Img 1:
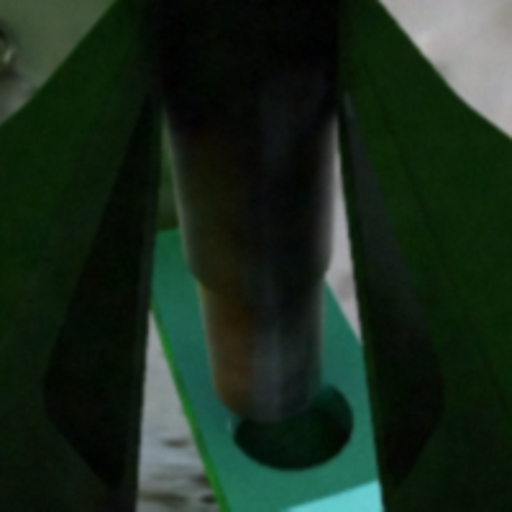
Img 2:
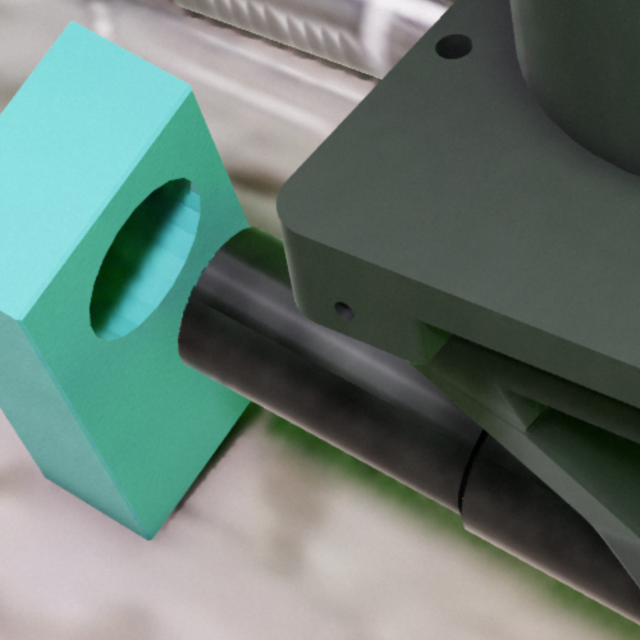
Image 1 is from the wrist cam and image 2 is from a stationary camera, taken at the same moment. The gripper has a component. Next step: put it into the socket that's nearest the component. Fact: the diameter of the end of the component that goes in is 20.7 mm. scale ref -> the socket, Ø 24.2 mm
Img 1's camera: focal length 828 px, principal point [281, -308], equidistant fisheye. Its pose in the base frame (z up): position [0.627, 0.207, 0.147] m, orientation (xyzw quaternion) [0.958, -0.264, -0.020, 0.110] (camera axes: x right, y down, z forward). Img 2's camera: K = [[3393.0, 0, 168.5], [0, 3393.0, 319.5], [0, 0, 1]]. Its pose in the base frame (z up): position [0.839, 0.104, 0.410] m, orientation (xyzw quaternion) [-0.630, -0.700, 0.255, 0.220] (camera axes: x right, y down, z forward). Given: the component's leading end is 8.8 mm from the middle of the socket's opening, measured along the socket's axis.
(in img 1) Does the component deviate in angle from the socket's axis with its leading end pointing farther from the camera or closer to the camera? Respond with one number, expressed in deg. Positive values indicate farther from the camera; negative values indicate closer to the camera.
1
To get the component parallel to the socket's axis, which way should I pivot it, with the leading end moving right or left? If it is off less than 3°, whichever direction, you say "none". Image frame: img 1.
none
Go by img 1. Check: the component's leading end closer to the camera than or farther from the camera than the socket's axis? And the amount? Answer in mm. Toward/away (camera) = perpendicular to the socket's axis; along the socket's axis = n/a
5.2 mm farther
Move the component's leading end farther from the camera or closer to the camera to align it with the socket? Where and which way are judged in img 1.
Closer
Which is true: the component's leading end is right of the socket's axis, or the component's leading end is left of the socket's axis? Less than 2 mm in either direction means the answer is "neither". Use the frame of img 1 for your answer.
Left
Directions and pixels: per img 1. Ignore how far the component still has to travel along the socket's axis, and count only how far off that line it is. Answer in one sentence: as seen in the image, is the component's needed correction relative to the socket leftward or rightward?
Its needed correction is rightward.
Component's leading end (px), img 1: [267, 380]
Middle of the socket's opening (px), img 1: [291, 420]
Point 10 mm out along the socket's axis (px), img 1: [292, 399]
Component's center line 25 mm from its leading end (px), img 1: [263, 316]
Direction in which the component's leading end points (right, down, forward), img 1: [0.02, 0.97, 0.23]
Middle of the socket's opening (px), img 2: [145, 259]
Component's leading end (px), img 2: [219, 294]
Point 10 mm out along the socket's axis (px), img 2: [205, 294]
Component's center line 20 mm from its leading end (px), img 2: [342, 360]
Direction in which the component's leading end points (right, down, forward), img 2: [-0.81, -0.44, 0.39]
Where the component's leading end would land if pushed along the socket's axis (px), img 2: [166, 264]
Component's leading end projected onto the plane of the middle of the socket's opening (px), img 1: [267, 399]
